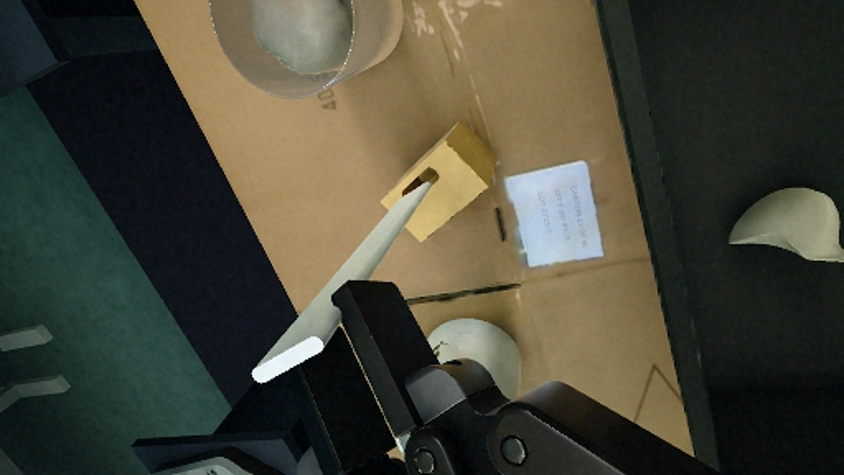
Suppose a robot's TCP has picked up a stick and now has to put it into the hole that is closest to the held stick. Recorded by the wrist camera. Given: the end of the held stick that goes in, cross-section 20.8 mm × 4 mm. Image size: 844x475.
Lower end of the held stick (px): (414, 193)
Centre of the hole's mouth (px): (420, 185)
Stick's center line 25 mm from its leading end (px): (405, 206)
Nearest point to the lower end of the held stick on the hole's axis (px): (410, 198)
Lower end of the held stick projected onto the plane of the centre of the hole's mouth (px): (424, 180)
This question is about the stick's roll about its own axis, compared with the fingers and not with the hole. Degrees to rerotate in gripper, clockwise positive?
-10.4°
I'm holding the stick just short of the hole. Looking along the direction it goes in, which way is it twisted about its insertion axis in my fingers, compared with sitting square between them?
Clockwise
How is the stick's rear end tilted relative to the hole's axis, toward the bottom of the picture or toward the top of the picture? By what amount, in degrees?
Up, 6.7 deg
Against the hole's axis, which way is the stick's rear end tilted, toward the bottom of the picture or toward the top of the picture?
Up
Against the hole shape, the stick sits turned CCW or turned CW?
CW
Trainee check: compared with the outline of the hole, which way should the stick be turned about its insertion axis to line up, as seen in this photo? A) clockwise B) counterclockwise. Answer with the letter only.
B
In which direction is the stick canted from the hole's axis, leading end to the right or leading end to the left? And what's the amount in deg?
Left, 4.2 deg
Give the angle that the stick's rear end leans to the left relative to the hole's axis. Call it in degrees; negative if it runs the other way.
-4.2
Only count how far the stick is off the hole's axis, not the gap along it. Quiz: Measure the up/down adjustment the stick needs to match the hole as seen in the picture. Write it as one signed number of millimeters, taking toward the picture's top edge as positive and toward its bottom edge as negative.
-3 mm
